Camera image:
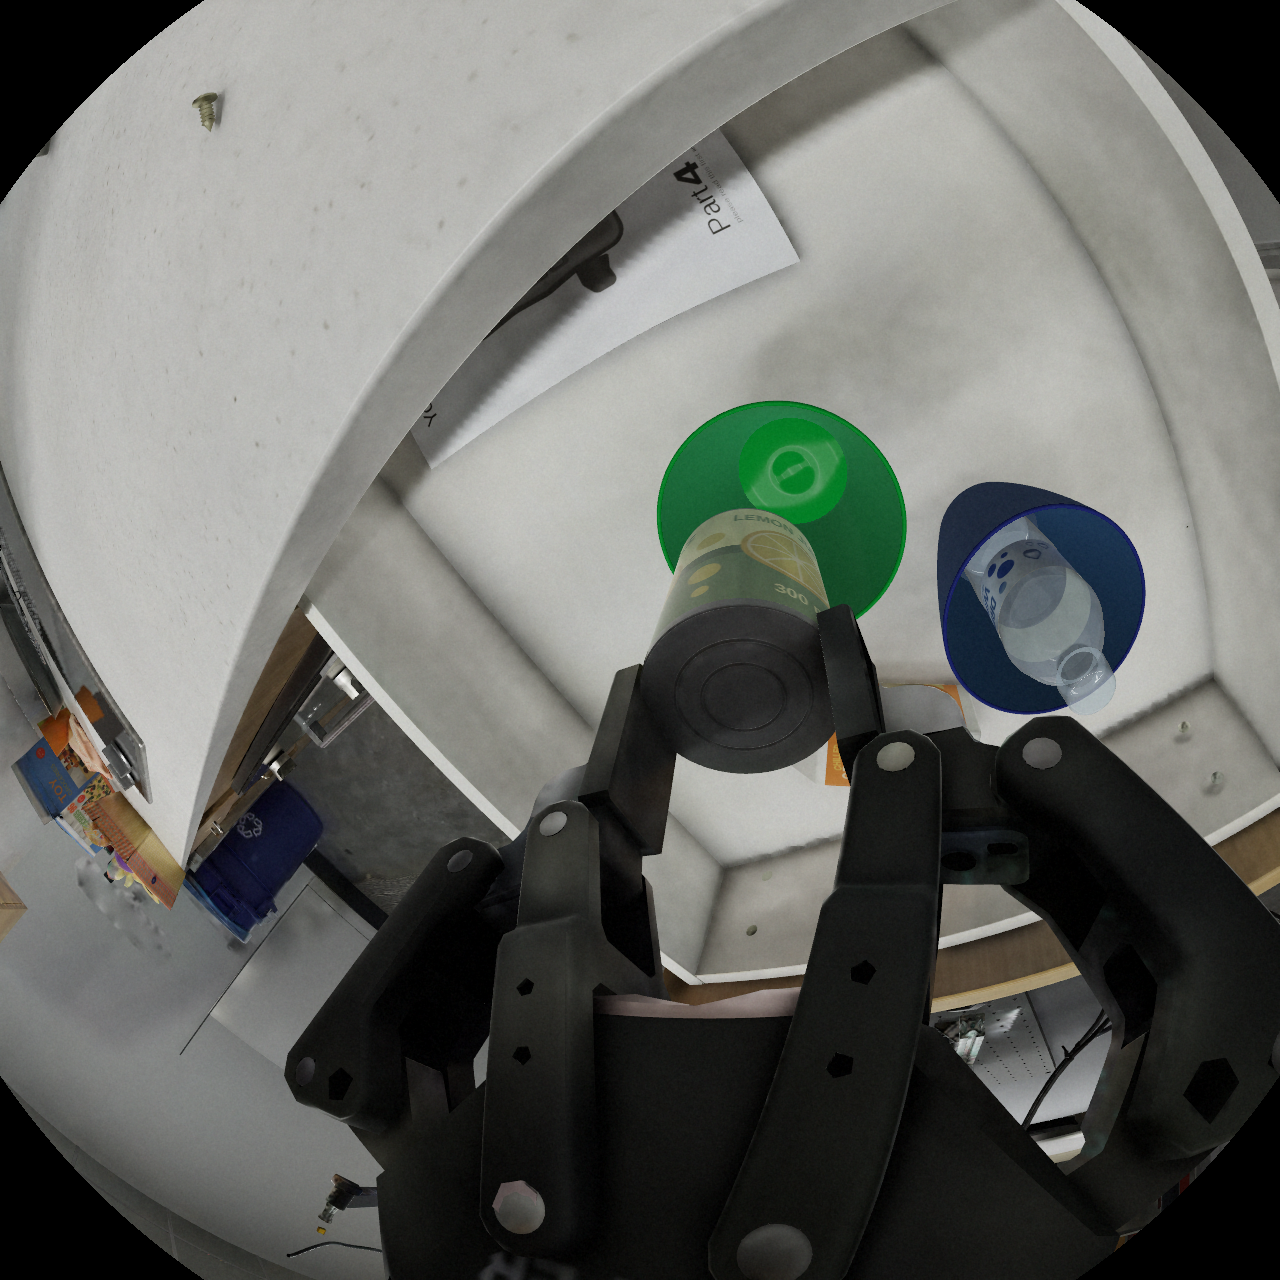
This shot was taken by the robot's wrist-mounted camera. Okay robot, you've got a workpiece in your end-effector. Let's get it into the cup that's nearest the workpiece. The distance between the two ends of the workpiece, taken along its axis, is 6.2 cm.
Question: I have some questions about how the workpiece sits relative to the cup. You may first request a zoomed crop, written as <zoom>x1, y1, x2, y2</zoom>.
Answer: <zoom>570, 260, 1030, 720</zoom>
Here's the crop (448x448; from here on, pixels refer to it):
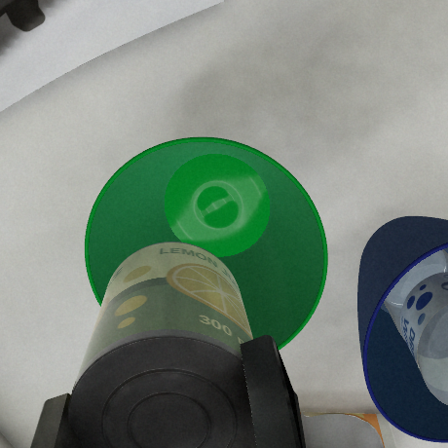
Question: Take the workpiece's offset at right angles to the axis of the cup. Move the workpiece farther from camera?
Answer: No
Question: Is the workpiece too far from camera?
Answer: Yes
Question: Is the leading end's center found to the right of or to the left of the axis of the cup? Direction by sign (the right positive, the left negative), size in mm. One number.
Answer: -5.6
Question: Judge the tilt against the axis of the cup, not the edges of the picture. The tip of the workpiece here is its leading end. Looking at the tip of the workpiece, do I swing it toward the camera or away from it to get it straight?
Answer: Toward
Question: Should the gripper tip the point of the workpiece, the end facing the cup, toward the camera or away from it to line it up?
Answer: Toward the camera
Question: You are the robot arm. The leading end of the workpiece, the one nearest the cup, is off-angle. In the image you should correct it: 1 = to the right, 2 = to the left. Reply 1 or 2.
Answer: 1
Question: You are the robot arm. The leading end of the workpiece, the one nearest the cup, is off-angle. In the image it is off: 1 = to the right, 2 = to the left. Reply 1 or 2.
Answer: 2
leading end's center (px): (173, 305)
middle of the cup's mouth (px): (204, 262)
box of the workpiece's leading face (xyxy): [105, 240, 239, 364]
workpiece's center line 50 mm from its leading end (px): (170, 396)
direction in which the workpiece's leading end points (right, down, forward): [0.19, -0.52, 0.84]
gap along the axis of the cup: 7.5 mm
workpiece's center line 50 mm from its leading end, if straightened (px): (143, 394)
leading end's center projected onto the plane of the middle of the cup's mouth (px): (176, 296)
